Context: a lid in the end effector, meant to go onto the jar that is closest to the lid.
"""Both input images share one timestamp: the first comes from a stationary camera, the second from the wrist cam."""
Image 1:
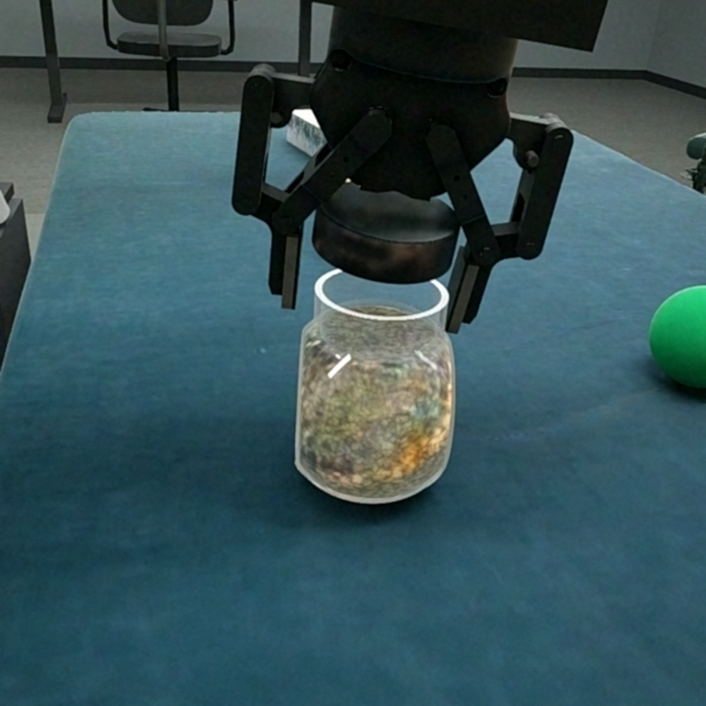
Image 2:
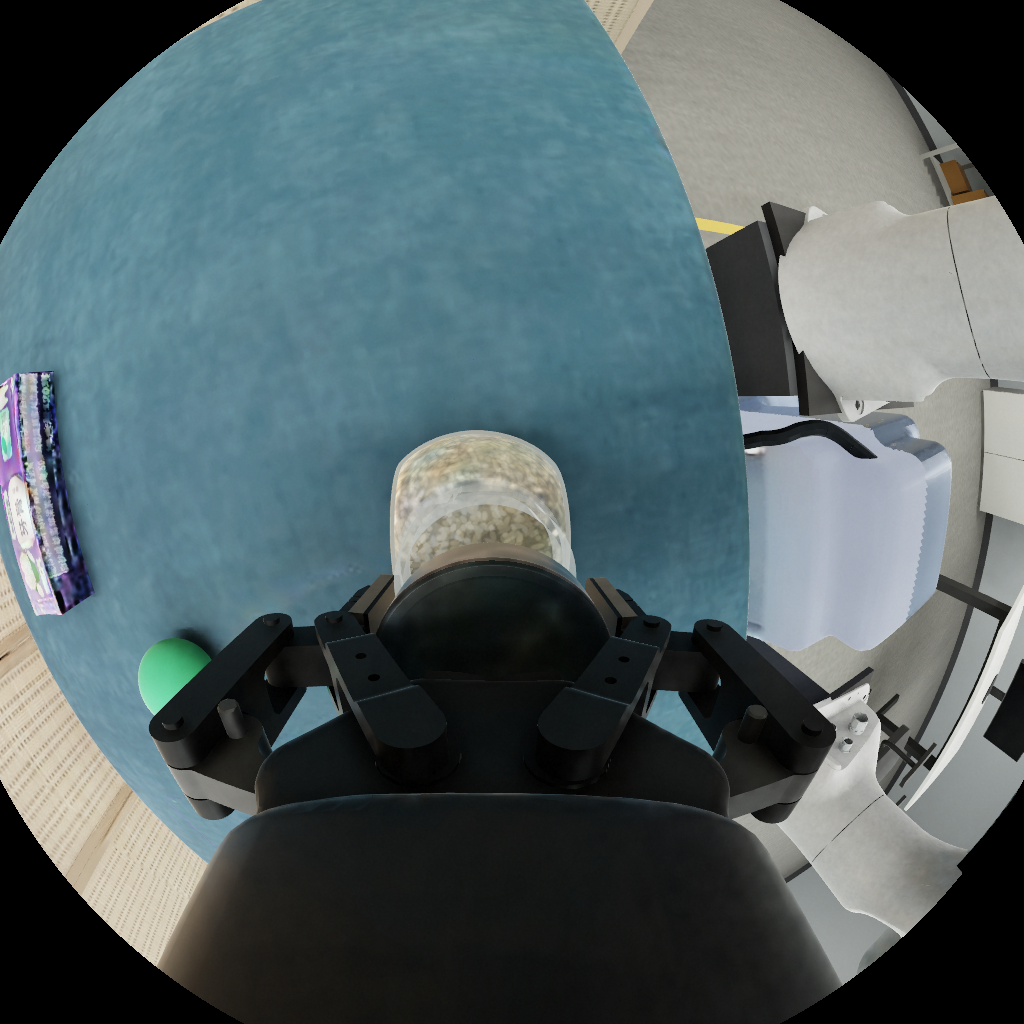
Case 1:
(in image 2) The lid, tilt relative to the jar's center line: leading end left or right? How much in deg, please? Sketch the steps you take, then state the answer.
Leading end at [492, 646]
10 mm back along its center line: [492, 661]
If it were straight, that would be at [496, 664]
The difference has a component of 2.5 px left
At about 3.53 px/mm, that's 2.5 / 3.53 = 0.7 mm
Its back end leans asin(0.7 / 10) = 4° that way, so its leading end points right
Answer: 4° right
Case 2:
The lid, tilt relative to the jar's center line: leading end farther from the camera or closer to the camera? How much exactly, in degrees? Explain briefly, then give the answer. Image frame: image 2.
If it were straight, the lid would be seen about 33° from end-on
It's seen about 26° from end-on
Its back end leans 33 - 26 = 7° closer to the camera, so its leading end points farther from the camera
Answer: 7° farther
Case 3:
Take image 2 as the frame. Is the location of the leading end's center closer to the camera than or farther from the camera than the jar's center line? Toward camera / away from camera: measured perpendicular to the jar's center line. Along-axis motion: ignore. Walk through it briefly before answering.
Image 2: leading end at [492, 646], jar at [486, 586]
Image 1: leading end at [382, 248], jar at [381, 290]
Let g be the gap along the axis, d the offset away from image 2's camera, and s the offset to the right in image 2
s ≈ -1.8 mm
In image 2 it looks 18.6 mm out along the axis: 0.41 g + 0.91 d + 0.02 s = 18.6
In image 1 it looks 19.2 mm out along the axis: 0.92 g + 0.39 d - 0.09 s = 19.2
Solving: g = 14.8 mm, d = 13.8 mm
Answer: farther
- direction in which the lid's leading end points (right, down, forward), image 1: [-0.15, 0.81, 0.56]
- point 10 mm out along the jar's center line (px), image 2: [489, 599]
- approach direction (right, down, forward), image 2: [-0.14, -0.23, 0.96]
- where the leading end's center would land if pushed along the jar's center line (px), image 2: [488, 622]
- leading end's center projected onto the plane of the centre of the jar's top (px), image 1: [379, 278]
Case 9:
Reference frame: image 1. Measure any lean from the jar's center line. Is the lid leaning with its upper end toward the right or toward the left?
Its upper end is leaning toward the right.
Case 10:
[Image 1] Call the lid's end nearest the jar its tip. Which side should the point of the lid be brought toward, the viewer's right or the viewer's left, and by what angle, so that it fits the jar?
The viewer's right, 6°
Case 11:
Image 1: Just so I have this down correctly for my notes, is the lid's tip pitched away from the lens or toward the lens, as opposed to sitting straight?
Away
